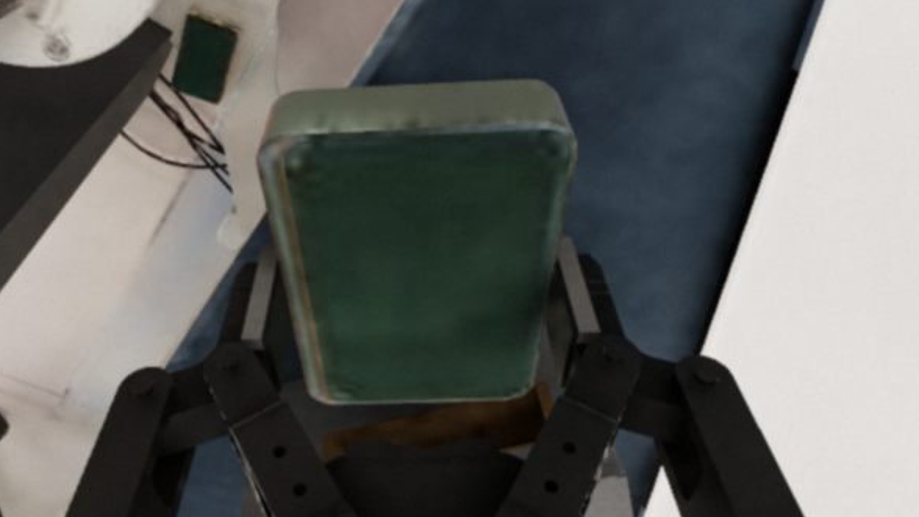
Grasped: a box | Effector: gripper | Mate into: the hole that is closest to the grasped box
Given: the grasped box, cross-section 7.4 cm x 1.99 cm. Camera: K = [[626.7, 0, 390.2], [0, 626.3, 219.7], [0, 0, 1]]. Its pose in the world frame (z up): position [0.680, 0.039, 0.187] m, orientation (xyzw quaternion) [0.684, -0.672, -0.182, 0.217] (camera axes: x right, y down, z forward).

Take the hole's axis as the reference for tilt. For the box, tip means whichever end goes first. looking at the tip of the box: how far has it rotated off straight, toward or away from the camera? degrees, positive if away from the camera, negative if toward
+12°

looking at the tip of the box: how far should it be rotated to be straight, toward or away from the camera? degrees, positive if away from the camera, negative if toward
-12°

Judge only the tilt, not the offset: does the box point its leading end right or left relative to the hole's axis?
Left

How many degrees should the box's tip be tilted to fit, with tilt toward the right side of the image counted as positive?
12°

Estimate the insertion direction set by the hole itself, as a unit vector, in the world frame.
[-0.95, -0.33, 0.00]

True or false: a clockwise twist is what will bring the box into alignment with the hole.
False

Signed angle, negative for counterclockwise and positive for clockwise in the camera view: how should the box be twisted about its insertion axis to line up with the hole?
-4°

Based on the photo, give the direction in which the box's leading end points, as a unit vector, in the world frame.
[-0.99, -0.08, -0.15]

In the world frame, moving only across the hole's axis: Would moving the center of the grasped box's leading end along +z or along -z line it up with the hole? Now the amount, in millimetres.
+z, 10 mm

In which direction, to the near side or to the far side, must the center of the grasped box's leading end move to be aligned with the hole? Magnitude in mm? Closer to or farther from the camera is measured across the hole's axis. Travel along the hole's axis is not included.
Near side, 9 mm
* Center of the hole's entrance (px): (435, 436)
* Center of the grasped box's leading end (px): (419, 378)
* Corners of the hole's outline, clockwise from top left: (333, 434), (535, 386), (551, 437), (331, 488)
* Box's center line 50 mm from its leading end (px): (416, 279)
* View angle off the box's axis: 34°

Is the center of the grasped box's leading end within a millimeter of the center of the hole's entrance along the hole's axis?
No
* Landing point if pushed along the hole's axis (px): (433, 413)
